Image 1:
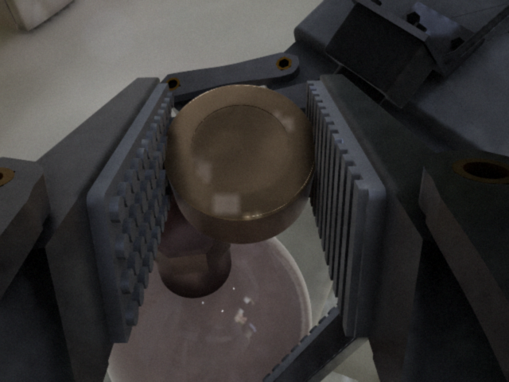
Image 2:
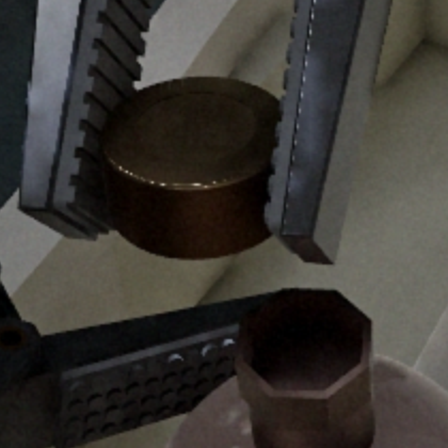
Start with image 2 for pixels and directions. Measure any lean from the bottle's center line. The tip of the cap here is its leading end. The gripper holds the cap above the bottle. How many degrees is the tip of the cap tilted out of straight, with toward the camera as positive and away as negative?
+10°

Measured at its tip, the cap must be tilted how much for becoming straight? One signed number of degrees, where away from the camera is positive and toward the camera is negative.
+10°

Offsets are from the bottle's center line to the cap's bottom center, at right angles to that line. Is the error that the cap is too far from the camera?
Yes

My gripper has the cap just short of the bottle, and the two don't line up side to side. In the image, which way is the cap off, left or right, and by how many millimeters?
Left, 12.7 mm

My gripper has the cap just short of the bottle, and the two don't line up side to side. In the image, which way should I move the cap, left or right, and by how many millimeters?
Right, 12.7 mm

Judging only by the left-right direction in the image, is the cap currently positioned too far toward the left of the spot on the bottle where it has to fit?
Yes

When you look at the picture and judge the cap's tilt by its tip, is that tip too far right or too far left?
The tip is too far left.
